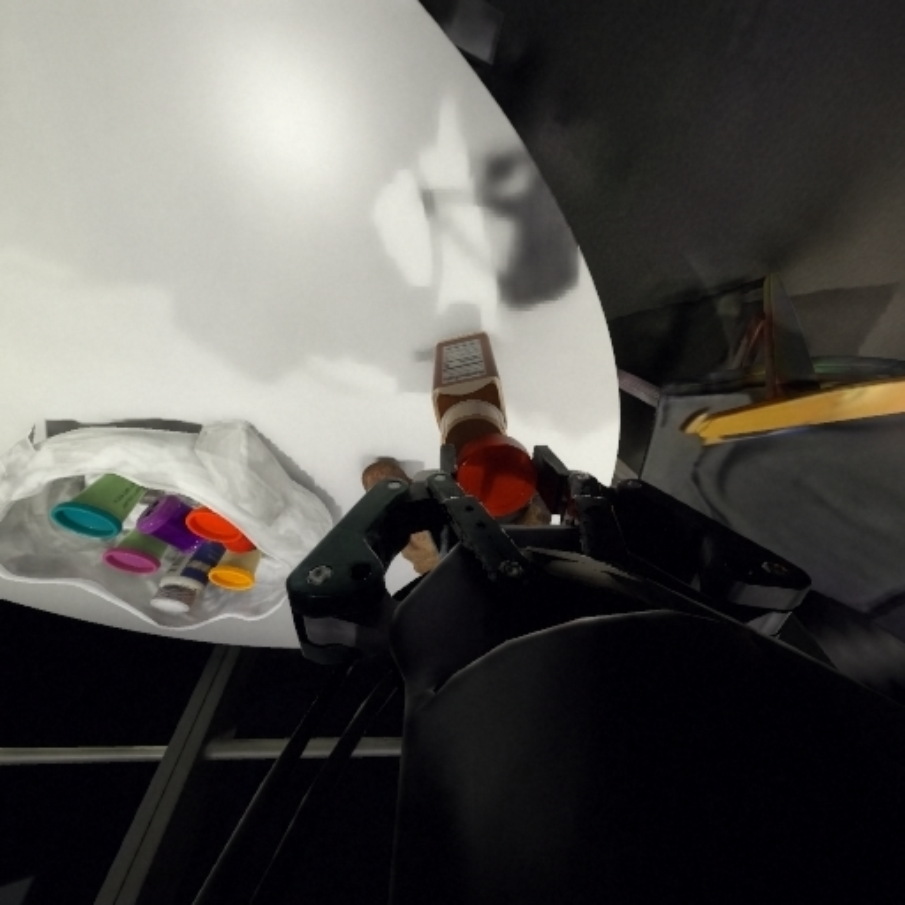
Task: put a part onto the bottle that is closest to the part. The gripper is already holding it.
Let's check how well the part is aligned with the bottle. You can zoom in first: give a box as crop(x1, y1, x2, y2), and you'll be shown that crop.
crop(420, 370, 610, 560)
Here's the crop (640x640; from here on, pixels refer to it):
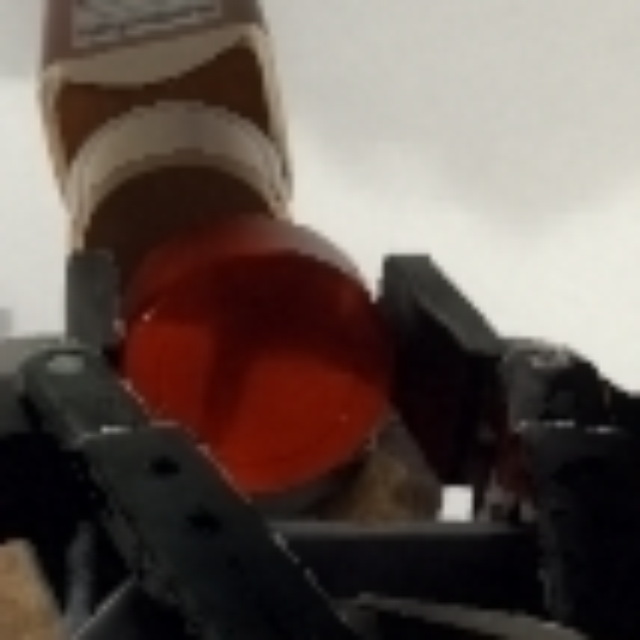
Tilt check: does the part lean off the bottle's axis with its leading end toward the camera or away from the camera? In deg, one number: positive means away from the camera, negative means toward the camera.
+18
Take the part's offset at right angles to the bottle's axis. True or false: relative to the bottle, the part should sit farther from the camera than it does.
False
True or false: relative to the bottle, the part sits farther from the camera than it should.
True
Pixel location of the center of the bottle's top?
(180, 243)
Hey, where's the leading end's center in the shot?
(244, 336)
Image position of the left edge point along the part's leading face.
(113, 357)
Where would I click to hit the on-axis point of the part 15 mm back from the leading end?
(257, 381)
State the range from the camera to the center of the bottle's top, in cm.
17.7 cm
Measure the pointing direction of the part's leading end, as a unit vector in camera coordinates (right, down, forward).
[-0.02, -0.41, 0.91]
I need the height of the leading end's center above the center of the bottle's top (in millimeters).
11.6 mm
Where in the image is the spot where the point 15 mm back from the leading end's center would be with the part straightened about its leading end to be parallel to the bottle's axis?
(256, 404)
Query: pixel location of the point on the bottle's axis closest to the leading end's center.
(186, 289)
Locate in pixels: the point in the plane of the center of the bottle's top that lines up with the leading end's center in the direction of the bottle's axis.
(236, 290)
